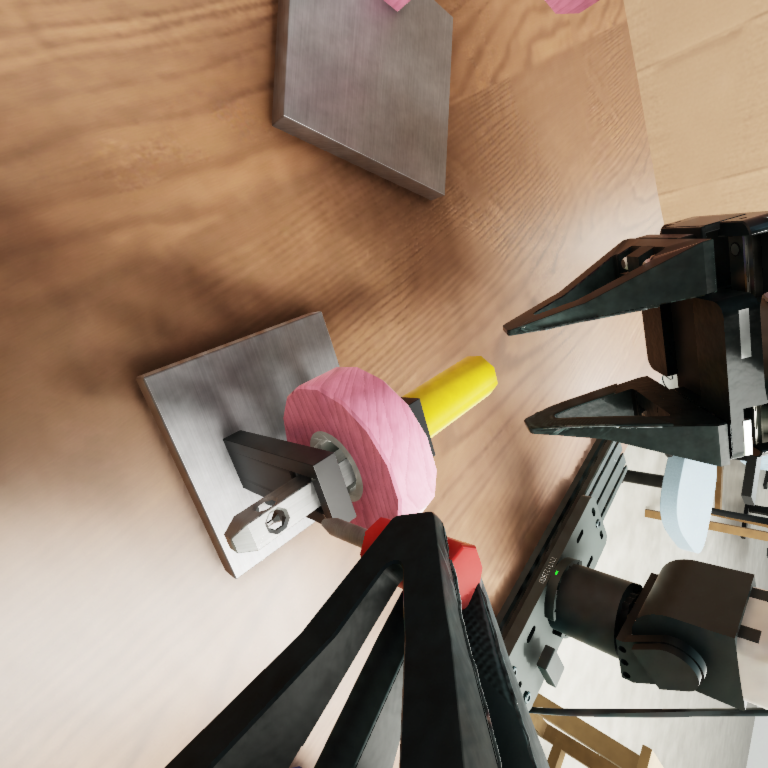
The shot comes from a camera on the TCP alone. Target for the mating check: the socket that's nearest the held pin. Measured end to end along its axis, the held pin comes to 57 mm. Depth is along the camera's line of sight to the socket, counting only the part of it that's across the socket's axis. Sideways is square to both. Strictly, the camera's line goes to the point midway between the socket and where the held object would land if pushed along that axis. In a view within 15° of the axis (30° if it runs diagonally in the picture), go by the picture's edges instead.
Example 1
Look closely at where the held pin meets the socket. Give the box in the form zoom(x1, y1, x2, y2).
zoom(220, 420, 390, 590)
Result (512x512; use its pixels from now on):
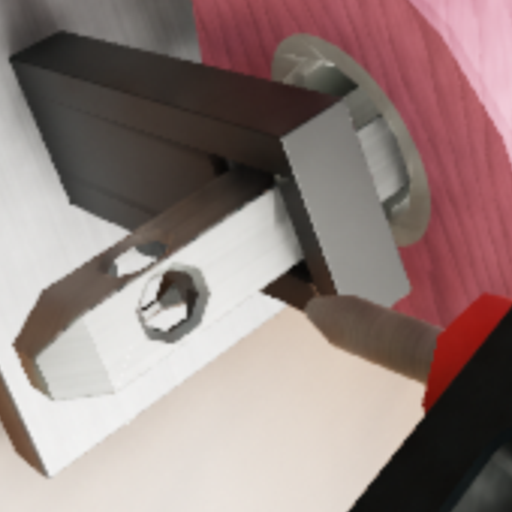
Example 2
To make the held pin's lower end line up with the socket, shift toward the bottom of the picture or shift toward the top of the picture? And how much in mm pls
Down, 5.9 mm
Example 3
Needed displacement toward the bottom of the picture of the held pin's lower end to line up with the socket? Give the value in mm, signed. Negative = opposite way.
5.9
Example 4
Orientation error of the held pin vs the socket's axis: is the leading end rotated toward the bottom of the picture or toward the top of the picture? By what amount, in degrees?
Down, 1.8 degrees
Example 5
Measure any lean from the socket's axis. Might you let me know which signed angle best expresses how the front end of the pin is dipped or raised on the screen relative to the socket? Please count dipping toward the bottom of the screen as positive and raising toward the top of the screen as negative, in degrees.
+1.8°
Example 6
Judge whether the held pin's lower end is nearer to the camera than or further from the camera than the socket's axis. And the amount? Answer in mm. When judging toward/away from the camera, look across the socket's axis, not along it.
Further, 4.1 mm
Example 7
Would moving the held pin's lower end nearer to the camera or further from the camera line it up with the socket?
Nearer
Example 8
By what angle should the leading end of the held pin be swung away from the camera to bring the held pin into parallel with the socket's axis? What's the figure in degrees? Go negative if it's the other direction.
0.9
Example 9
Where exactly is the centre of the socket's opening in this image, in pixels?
(173,302)
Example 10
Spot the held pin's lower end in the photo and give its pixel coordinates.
(312,308)
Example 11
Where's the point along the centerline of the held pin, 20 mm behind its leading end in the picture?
(431,355)
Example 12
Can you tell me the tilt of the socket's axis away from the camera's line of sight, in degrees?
33.0 degrees
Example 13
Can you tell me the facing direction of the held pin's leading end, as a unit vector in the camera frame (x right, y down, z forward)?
[-0.68, 0.00, 0.73]
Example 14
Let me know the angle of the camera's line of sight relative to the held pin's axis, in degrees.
39.0 degrees
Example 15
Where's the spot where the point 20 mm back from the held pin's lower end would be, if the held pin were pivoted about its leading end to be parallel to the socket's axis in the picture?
(427,360)
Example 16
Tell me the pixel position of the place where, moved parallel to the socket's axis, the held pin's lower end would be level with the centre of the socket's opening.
(224,268)
